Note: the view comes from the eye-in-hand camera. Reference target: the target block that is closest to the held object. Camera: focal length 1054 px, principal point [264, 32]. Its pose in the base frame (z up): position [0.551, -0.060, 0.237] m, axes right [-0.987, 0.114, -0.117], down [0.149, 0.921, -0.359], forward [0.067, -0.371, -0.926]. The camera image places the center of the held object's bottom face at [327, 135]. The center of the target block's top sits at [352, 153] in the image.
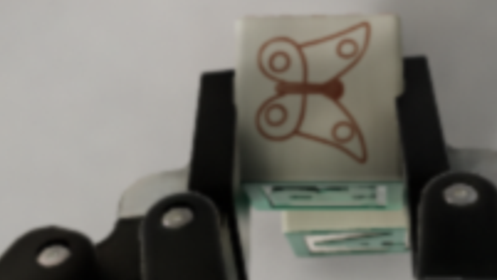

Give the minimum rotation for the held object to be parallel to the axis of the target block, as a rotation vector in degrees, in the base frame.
[2, 1, 0]
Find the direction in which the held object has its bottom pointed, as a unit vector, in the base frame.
[0.01, -0.04, -1.00]
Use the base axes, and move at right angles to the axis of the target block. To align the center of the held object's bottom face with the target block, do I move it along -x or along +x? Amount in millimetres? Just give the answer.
-x, 5 mm
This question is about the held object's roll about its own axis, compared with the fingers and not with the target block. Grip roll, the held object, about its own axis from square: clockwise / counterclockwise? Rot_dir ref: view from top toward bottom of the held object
clockwise
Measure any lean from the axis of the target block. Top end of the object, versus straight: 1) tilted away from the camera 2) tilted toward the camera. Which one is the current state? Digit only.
2
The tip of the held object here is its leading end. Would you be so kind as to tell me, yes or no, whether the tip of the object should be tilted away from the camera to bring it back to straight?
No
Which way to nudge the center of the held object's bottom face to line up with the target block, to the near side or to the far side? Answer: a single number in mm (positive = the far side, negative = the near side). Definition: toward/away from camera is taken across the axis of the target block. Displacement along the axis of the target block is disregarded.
-4
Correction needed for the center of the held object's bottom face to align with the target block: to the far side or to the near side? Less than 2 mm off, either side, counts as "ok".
near side
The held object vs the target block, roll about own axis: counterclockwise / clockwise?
clockwise
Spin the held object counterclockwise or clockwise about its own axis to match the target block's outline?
counterclockwise
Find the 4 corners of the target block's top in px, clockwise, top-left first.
[276, 85], [421, 76], [434, 227], [281, 234]
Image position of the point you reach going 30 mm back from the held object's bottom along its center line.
[319, 95]
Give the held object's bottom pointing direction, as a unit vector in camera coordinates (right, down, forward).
[0.10, 0.33, 0.94]
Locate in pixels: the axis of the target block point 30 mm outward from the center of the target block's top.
[346, 110]
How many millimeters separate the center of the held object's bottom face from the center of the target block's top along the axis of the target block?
Hard to tell from nearly end-on: about 0 to 6 mm. A look from the side would help.
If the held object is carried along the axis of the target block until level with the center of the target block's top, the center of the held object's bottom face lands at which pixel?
[327, 137]
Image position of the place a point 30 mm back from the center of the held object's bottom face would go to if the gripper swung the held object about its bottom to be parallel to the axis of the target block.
[316, 89]
